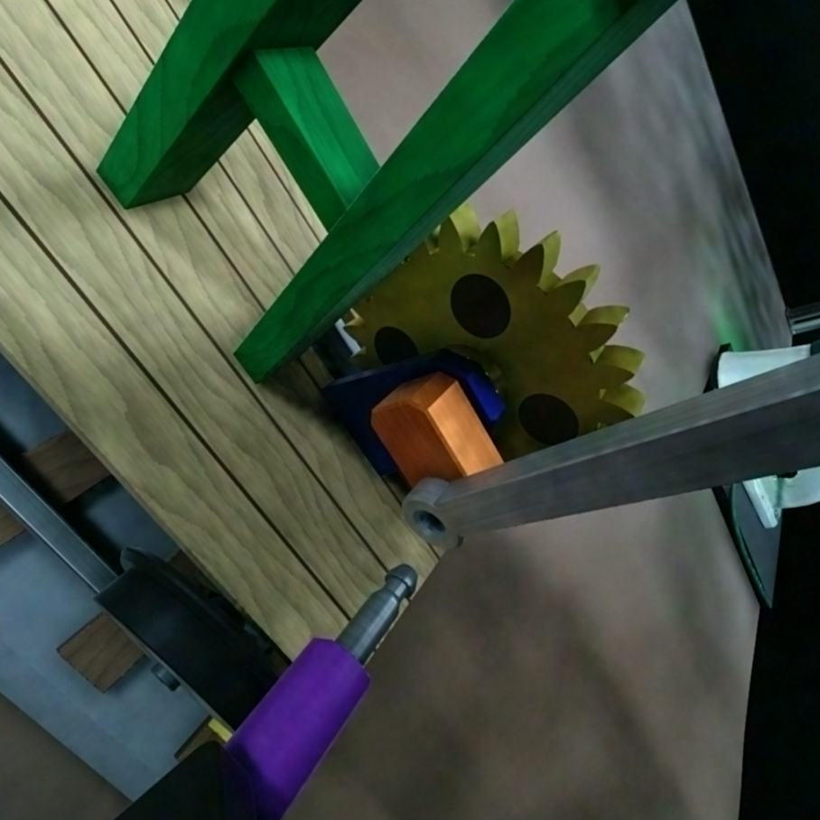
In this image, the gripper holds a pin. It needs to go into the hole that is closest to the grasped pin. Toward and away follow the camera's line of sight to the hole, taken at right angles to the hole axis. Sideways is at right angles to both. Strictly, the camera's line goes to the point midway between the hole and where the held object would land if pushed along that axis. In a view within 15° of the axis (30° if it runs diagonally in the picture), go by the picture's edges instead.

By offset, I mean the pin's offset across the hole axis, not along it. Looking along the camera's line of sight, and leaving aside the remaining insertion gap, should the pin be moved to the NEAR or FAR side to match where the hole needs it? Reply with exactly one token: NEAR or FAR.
FAR
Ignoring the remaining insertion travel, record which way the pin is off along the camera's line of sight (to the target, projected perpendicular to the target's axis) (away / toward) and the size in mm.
Toward, 1.1 mm
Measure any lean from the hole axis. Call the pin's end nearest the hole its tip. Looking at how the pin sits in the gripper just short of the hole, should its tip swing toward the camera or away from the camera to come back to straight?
Its tip should swing 7° toward the camera.
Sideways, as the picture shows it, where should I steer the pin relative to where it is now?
Further left
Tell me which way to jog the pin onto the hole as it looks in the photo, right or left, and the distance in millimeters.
Left, 2.3 millimeters
